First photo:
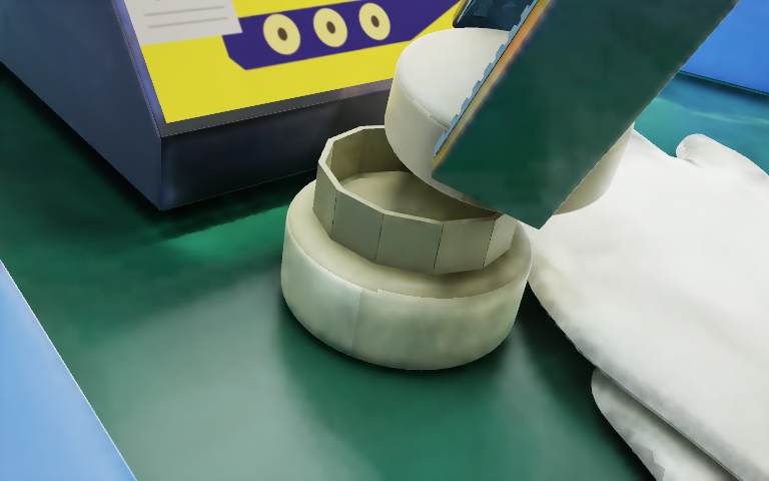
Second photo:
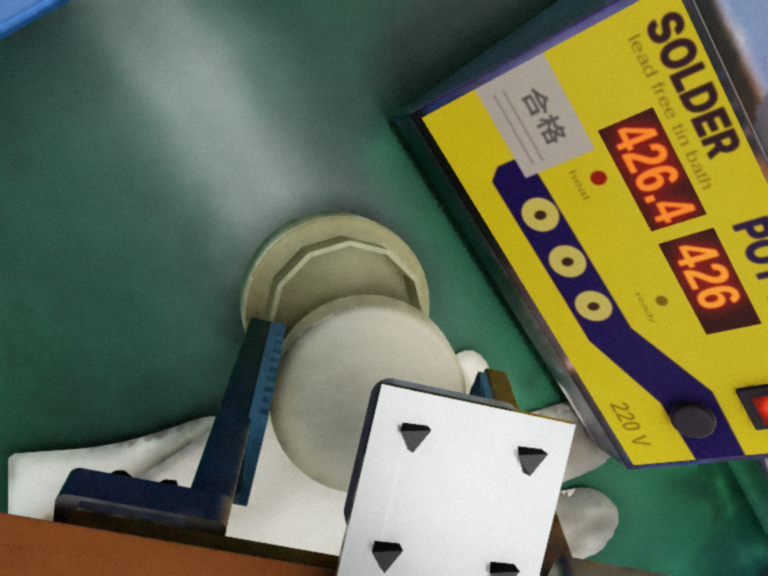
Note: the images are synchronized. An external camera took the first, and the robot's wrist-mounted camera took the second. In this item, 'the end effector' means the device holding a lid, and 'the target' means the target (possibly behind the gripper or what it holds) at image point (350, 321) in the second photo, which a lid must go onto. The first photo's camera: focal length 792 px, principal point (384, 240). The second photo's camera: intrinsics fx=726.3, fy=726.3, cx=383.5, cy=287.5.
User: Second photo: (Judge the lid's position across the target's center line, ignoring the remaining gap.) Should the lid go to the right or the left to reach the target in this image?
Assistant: The left
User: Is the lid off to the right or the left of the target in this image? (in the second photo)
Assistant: The right
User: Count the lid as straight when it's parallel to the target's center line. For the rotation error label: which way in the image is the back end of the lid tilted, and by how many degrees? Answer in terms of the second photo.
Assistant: Left, 8°
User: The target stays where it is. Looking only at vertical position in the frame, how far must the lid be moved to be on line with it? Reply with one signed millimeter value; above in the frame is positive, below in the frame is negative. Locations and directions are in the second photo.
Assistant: +17.0 mm
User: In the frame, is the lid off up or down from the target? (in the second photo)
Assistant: down
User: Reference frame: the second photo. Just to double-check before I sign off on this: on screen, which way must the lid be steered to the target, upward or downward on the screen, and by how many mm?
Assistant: Upward, 17.0 mm
